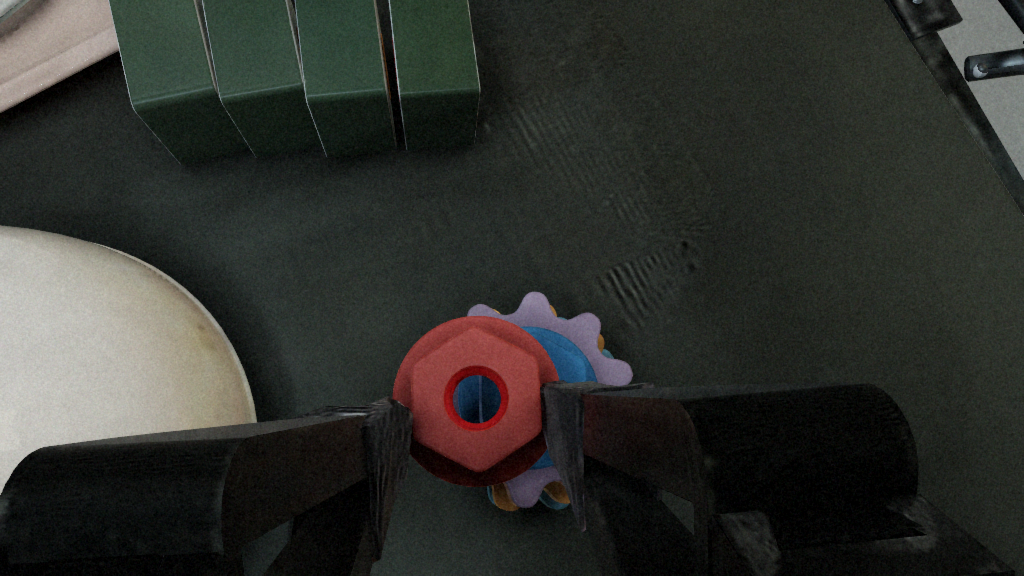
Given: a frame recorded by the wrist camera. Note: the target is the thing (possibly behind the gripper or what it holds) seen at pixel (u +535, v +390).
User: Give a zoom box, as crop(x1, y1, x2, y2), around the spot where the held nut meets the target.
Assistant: crop(270, 176, 670, 576)
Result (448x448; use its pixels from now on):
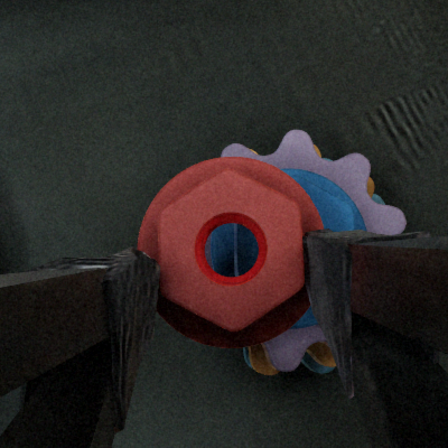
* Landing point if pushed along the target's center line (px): (229, 257)

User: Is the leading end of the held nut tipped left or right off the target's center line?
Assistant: Right

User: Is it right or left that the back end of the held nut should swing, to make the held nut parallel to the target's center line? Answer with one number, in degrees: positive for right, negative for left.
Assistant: 3

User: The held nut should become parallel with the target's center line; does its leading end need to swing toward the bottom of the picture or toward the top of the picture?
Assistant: Down
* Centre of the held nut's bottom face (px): (232, 250)

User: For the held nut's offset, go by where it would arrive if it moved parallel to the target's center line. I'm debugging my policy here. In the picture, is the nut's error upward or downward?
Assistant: Downward

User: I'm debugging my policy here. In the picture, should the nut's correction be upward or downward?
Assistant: Upward
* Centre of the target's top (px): (297, 240)
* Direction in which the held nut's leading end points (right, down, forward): [-0.03, 0.17, 0.98]
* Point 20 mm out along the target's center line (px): (310, 228)

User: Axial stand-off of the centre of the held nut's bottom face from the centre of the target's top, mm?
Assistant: Hard to tell when looking along the axis: probably 5 to 23 mm. A side view would help.
